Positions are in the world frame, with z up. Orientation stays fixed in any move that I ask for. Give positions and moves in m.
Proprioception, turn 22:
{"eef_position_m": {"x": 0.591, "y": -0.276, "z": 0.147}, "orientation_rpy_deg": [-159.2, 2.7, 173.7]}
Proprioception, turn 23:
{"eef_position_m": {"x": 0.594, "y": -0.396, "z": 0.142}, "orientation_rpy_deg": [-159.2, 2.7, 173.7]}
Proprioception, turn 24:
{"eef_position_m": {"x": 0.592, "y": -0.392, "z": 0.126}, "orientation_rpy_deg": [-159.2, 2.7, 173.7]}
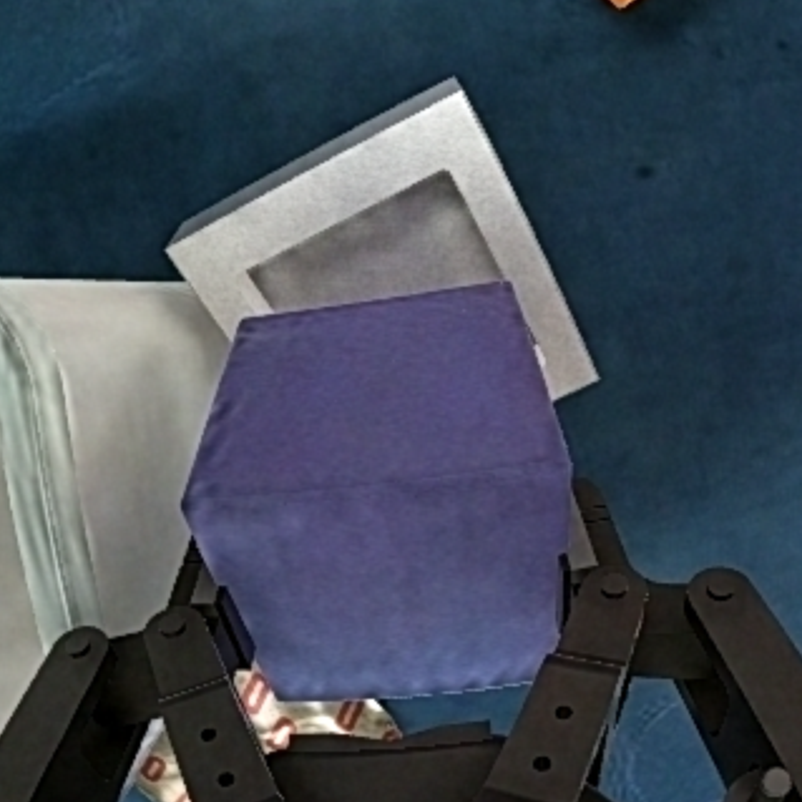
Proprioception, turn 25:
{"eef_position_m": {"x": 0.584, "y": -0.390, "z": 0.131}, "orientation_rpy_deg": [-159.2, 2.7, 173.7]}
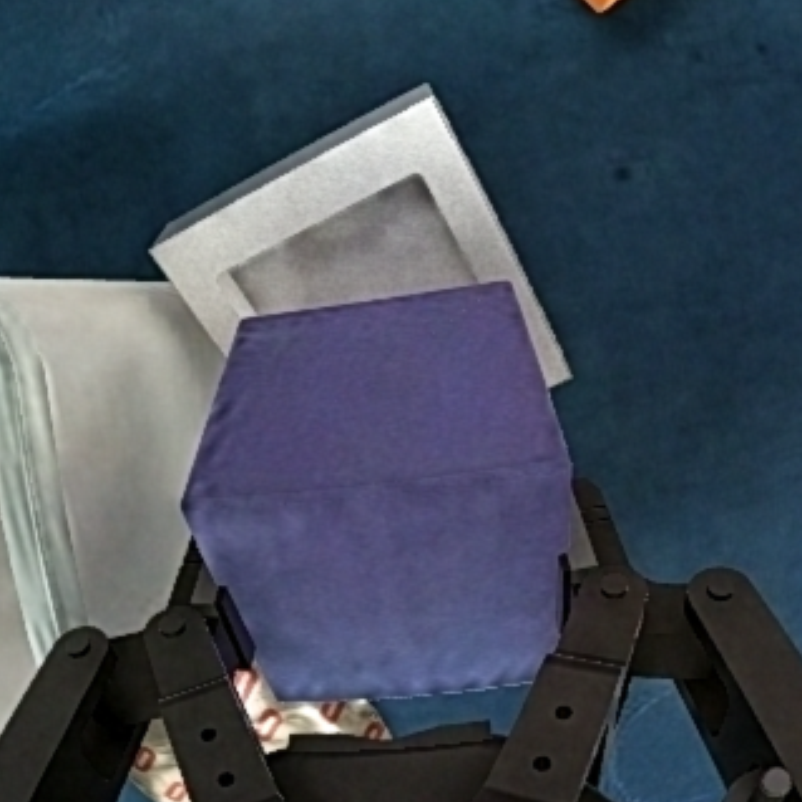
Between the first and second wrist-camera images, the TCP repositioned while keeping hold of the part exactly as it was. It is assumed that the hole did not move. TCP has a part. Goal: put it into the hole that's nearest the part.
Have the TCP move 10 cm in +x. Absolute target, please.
{"x": 0.684, "y": -0.390, "z": 0.131}
